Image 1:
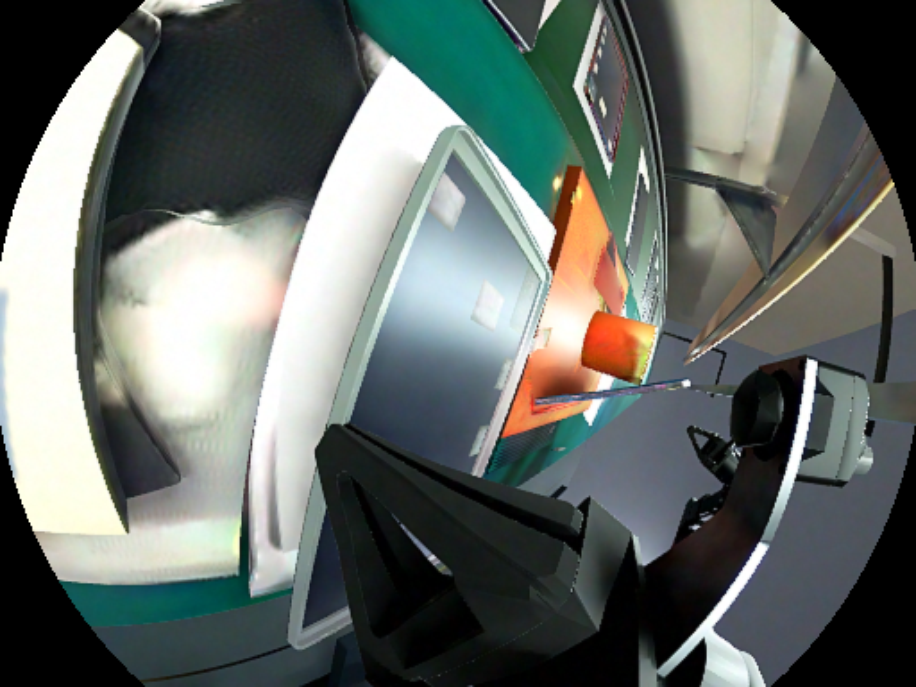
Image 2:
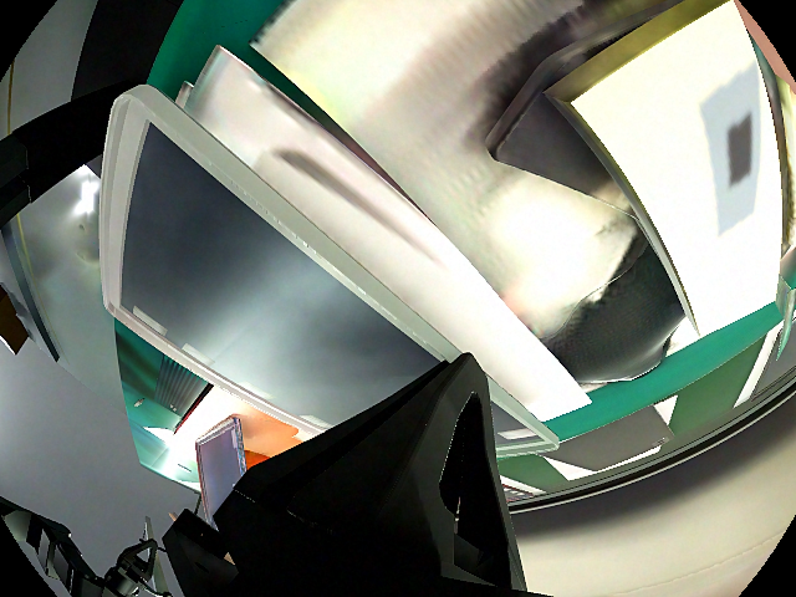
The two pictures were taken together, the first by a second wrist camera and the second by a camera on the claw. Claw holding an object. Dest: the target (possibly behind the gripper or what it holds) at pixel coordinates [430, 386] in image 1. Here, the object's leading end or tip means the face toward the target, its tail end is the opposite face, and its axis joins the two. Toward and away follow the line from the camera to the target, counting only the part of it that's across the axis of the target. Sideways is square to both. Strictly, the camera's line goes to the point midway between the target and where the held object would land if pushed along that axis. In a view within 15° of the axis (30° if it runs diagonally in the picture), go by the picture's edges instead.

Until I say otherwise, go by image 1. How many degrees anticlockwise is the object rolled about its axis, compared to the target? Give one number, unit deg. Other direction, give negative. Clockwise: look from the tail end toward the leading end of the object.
-5
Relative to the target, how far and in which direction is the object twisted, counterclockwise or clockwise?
It's twisted 5° clockwise.
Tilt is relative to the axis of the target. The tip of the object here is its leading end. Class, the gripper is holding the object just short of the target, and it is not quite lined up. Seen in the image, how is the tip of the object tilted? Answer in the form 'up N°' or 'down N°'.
down 4°
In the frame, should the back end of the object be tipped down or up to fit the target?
down
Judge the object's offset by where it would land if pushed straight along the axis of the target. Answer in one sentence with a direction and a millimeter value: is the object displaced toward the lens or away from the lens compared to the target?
It is displaced 2 mm toward the lens.
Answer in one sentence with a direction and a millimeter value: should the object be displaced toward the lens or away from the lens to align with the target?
It should be displaced 2 mm away from the lens.
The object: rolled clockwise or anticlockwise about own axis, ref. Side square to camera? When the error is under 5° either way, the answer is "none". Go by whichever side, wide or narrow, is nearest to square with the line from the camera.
anticlockwise
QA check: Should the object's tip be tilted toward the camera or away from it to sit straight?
The tip should be tilted 7° away from the camera.
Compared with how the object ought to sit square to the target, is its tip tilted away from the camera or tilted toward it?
Toward it
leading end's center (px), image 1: [438, 433]
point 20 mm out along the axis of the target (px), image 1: [455, 399]
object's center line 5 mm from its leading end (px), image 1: [445, 437]
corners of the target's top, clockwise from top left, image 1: [387, 52], [557, 231], [456, 522], [251, 600]
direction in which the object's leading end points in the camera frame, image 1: [-0.83, -0.29, 0.47]
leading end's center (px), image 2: [323, 384]
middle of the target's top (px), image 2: [349, 371]
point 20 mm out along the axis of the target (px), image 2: [342, 400]
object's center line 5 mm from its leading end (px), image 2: [320, 393]
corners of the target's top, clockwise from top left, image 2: [210, 40], [595, 400], [400, 460], [129, 315]
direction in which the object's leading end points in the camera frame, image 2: [0.17, -0.75, 0.63]
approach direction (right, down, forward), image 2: [0.09, -0.69, 0.72]
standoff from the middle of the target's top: 22 mm
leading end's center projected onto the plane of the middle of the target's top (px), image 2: [332, 351]
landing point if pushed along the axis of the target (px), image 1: [411, 416]
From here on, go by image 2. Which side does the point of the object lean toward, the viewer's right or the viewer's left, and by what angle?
The viewer's right, 3°
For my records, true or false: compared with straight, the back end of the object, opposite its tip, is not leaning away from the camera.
False
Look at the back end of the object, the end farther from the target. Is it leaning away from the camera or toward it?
Away
